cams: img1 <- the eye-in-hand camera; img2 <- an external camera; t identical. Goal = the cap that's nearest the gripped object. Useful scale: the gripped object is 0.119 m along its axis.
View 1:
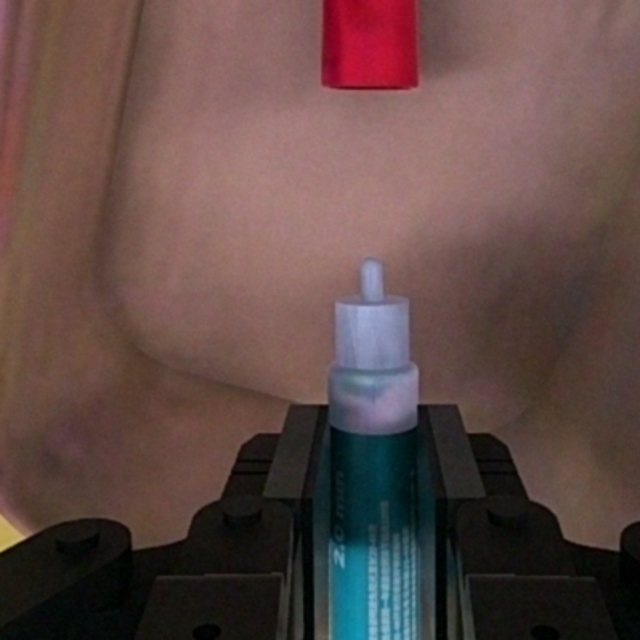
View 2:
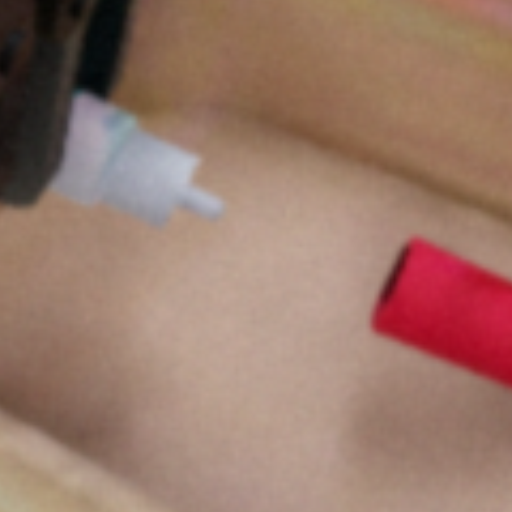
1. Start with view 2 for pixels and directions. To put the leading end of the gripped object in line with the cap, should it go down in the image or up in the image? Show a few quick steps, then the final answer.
Leading end at (223, 214), cap at (391, 282)
Gap along the axis ≈ 28.2 mm
Pushed straight in, it lands at (387, 288)
Its miss has a component of 7.6 px down in the image
Scale that way ≈ 6.45 px/mm
Offset = 7.6 / 6.45 = 1.2 mm
Answer: Up

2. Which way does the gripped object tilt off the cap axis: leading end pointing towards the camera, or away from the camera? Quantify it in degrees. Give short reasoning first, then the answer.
If it were straight, the gripped object would be seen about 91° from end-on
It's seen about 90° from end-on
Its rear end leans 91 - 90 = 1° towards the camera, so its leading end points away from the camera
Answer: Away, 1°

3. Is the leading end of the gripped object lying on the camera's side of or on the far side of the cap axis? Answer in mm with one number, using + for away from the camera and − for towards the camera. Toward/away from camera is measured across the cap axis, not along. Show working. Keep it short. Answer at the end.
View 2: leading end at (223, 214), cap at (391, 282)
View 1: leading end at (371, 256), cap at (370, 87)
Let g be the gap along the axis, d the offset away from view 2's camera, and s the offset downward in view 2
s ≈ 1.2 mm
In view 2 it looks 28.1 mm out along the axis: 0.99 g + 0.13 d = 28.1
In view 1 it looks 0.1 mm across the axis (right is positive): -0.64 d + 0.77 s = 0.1
Solving: g = 28.2 mm, d = 1.3 mm
Answer: +1.3
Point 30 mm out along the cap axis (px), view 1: (370, 268)
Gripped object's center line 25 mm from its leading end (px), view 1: (372, 406)
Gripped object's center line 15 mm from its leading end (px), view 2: (134, 171)
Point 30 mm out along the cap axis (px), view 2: (216, 202)
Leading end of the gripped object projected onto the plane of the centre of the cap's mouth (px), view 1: (370, 88)

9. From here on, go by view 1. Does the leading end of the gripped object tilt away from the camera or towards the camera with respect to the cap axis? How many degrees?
Away, 2°

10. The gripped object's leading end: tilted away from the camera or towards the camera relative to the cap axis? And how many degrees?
Away, 2°
